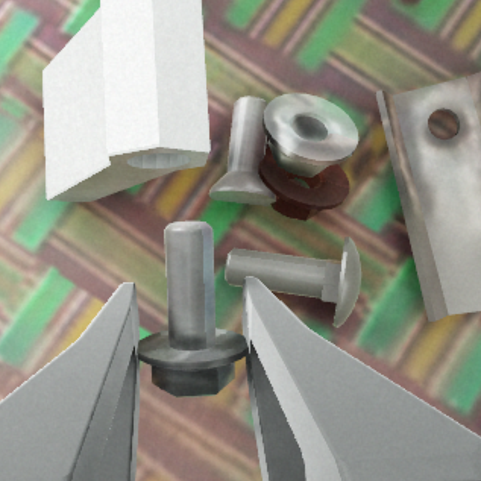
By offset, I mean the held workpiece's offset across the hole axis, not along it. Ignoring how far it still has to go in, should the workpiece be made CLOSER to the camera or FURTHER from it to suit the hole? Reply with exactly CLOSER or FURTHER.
FURTHER
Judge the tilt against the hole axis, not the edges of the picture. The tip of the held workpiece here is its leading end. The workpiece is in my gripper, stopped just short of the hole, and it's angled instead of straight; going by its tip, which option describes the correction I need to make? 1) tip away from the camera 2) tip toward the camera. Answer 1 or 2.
1
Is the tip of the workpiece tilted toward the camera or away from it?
toward
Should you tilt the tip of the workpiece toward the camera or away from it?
away
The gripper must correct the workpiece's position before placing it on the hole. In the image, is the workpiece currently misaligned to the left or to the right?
To the right
